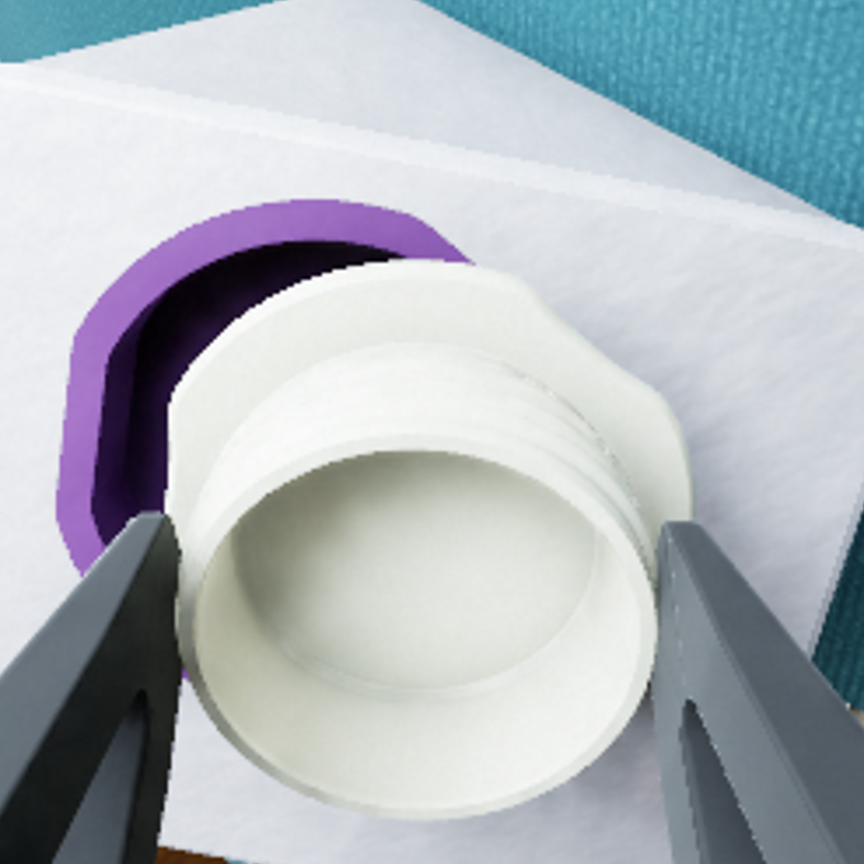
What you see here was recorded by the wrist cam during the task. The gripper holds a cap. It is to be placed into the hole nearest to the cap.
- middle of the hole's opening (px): [321, 478]
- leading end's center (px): [418, 512]
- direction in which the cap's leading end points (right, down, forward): [0.03, -0.35, 0.94]
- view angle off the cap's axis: 33°
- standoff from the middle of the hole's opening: 16.0 mm
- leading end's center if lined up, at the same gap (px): [304, 534]
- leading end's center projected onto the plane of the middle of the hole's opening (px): [421, 458]
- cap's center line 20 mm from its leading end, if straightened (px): [413, 607]
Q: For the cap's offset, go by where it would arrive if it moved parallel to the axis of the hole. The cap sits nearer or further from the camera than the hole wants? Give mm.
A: Nearer, 5.5 mm.
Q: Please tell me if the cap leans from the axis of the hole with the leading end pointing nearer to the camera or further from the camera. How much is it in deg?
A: nearer, 7°
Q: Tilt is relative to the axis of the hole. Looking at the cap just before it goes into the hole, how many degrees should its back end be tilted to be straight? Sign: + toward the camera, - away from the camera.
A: +7°
